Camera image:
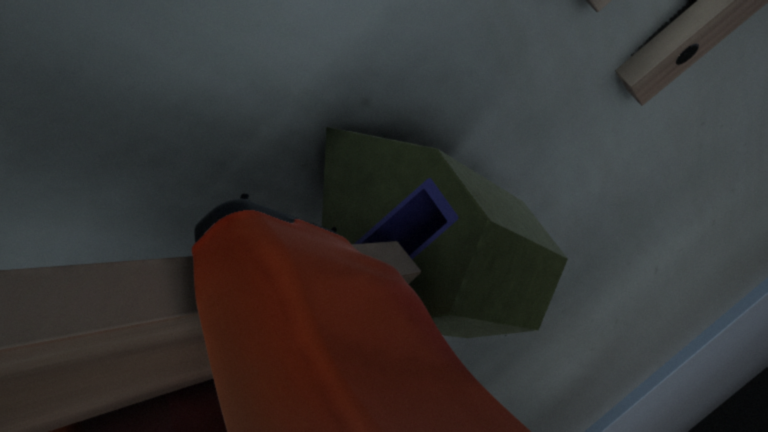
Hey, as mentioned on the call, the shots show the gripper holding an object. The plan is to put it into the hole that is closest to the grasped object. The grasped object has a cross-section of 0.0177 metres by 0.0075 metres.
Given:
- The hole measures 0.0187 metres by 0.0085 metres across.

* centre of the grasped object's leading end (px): (376, 287)
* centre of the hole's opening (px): (399, 237)
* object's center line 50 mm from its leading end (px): (204, 322)
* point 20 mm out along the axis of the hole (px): (341, 217)
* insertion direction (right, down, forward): [0.49, 0.19, 0.85]
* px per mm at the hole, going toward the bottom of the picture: 5.3
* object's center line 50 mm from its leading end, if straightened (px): (176, 245)
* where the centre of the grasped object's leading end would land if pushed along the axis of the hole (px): (387, 289)
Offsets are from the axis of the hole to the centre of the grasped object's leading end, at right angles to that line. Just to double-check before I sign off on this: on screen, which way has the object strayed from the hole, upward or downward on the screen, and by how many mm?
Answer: Downward, 10.0 mm
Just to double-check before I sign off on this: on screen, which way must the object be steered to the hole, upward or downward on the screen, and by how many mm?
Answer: Upward, 10.0 mm
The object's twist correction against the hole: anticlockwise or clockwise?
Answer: The twist correction is clockwise.
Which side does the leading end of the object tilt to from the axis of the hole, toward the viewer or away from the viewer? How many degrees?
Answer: away, 8 degrees
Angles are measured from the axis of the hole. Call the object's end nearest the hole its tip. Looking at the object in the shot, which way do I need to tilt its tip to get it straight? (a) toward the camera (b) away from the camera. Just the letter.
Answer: a
